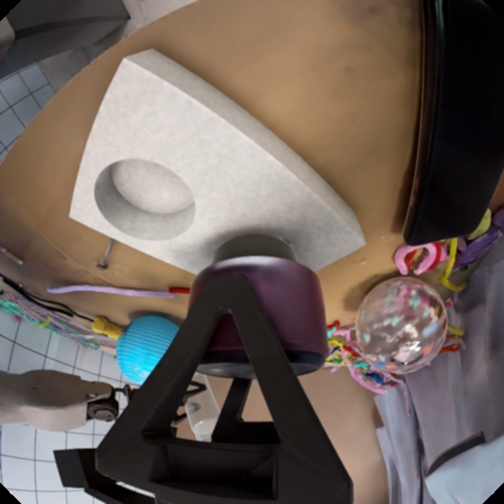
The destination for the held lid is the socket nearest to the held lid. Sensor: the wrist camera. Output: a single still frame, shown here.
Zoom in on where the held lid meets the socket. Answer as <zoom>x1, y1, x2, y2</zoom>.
<zoom>110, 140, 310, 340</zoom>
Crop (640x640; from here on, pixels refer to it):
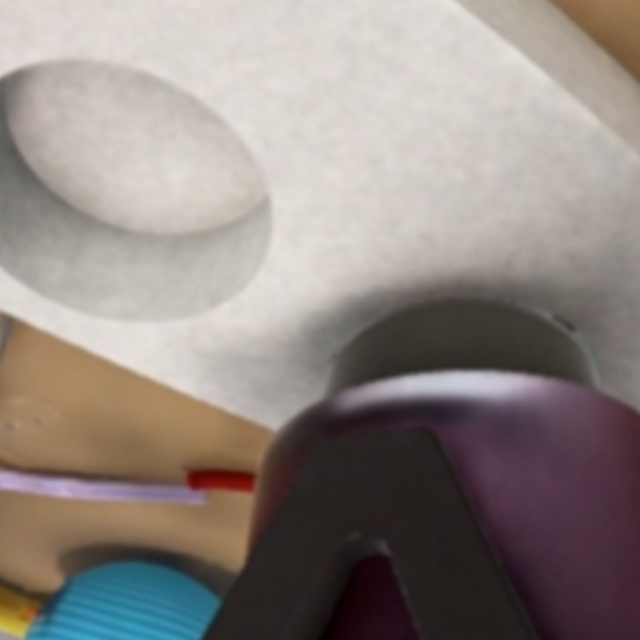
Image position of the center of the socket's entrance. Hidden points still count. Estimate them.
(464, 392)
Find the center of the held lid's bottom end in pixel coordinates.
(461, 375)
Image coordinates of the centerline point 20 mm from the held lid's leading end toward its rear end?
(461, 473)
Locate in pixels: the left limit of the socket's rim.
(324, 395)
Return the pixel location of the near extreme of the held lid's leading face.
(458, 290)
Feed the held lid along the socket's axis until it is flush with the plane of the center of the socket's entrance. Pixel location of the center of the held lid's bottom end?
(460, 361)
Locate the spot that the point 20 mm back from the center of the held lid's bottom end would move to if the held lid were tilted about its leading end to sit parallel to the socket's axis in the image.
(463, 473)
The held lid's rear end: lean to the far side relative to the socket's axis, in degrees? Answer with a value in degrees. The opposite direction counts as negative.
+0.3
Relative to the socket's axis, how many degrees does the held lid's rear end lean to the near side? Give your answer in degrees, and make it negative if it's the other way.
-0.3
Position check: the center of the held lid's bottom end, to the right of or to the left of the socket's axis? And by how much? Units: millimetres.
Left, 1 mm
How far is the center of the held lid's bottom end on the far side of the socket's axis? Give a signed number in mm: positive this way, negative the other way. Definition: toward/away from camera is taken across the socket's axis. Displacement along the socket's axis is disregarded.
-10
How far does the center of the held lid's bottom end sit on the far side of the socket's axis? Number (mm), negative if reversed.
-10
